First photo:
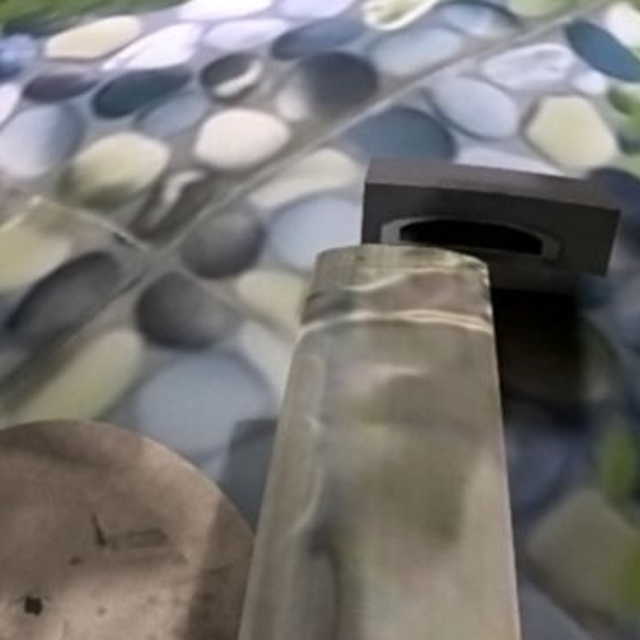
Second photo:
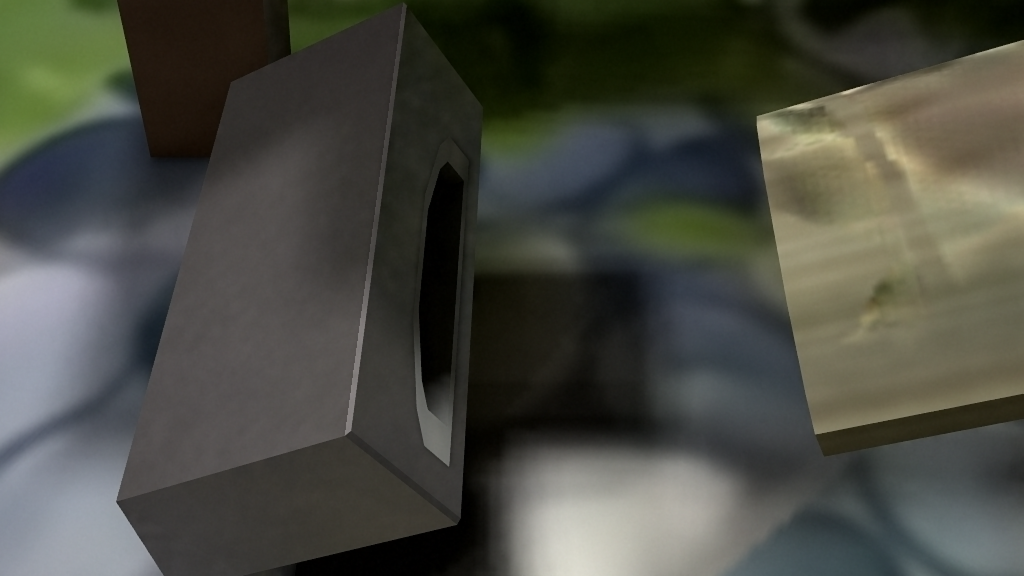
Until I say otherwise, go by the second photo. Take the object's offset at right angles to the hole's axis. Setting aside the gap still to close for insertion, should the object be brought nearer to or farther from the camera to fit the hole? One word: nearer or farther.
farther

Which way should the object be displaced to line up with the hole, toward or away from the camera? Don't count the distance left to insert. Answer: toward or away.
away

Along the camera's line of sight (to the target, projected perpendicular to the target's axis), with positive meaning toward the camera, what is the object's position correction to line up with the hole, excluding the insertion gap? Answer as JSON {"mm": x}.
{"mm": -20.0}

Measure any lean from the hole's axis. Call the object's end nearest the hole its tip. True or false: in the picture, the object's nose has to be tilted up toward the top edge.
False

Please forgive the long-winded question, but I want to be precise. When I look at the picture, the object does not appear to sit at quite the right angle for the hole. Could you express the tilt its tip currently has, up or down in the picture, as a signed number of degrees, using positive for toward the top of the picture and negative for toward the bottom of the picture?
+4°

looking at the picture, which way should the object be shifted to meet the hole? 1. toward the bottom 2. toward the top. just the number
2

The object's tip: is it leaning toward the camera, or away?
toward

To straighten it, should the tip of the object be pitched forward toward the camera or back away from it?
The tip should be pitched back away from the camera.

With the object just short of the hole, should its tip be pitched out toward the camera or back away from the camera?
Back away from the camera
